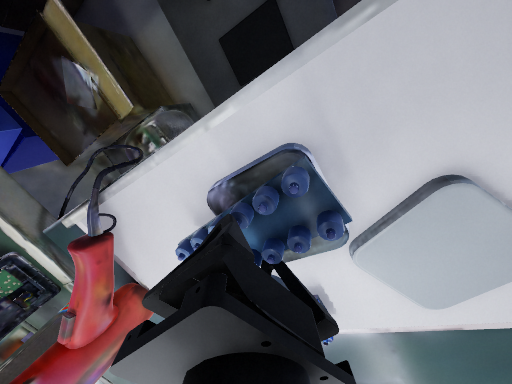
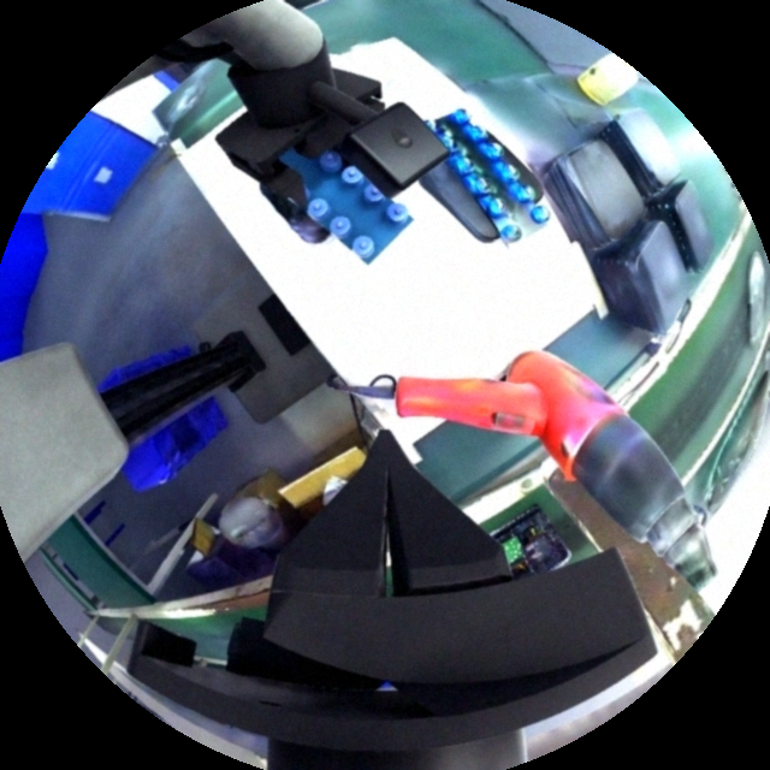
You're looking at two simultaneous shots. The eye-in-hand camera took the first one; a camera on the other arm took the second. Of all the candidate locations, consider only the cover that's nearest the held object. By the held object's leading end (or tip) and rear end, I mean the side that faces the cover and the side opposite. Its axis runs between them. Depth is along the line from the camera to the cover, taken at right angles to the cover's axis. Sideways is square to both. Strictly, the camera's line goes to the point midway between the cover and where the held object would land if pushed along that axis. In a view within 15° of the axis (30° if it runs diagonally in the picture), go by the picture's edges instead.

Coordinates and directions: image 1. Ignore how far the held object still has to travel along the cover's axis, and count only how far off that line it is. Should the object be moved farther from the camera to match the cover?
No
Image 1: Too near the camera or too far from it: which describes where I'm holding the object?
Too far from it.
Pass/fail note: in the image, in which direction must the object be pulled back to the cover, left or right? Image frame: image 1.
Right
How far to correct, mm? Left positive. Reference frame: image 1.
-19 mm
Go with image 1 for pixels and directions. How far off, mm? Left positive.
19 mm
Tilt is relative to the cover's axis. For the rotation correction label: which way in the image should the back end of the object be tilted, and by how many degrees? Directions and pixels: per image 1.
Right, 2°
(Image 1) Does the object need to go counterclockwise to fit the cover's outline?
No
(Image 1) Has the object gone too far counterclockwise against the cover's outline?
Yes
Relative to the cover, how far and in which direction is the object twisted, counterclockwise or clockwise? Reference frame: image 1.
It's twisted 8° counterclockwise.
